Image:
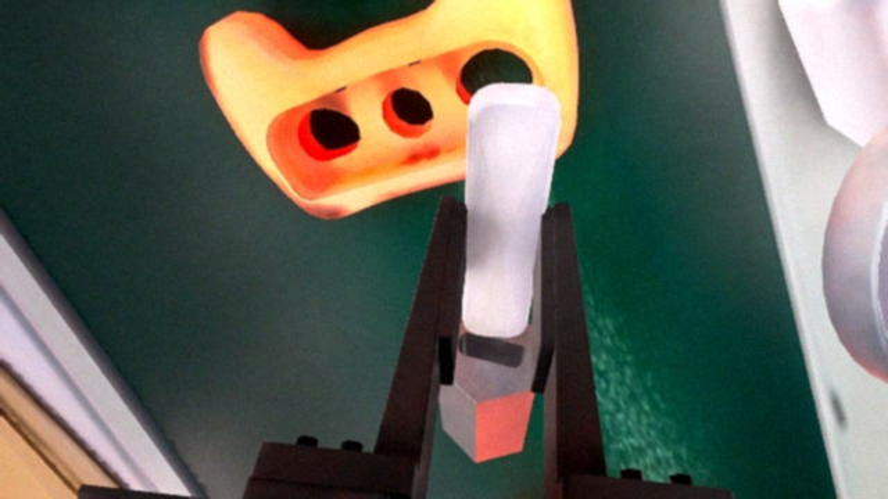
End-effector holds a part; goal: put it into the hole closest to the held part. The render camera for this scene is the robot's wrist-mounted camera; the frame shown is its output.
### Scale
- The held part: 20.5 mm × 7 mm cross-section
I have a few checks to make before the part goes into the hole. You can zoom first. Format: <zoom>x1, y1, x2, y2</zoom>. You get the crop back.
<zoom>360, 120, 640, 400</zoom>
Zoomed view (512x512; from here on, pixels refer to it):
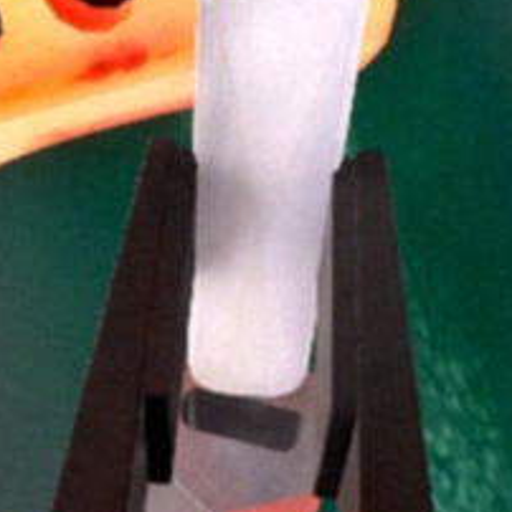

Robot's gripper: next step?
Swing the part's tail end 7 deg nearer to the camera, pivoting on its leading end. Twist it 11 deg clockwise, as seen from its tail end. Shift the part 3 mm nearer to the camera. Then slide it straight in.

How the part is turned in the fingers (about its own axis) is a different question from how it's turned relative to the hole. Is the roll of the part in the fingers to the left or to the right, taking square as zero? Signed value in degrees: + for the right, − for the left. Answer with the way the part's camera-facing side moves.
1
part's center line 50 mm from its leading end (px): (264, 178)
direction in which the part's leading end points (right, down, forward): [0.01, 0.69, 0.73]
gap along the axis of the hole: 9 mm
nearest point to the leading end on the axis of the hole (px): (242, 397)
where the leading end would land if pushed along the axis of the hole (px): (244, 406)
